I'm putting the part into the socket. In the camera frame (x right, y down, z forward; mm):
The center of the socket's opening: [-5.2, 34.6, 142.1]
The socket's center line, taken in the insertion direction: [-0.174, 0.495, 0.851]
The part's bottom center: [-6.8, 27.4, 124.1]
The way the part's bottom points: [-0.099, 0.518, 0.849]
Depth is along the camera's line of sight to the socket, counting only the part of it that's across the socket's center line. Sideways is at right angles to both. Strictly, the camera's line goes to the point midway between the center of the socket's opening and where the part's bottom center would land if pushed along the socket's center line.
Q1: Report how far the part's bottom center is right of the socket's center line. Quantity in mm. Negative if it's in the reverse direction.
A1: -3.4

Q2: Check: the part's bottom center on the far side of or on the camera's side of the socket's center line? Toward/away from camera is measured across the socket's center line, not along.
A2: Camera's side

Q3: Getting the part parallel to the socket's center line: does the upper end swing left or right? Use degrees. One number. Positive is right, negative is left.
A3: +4
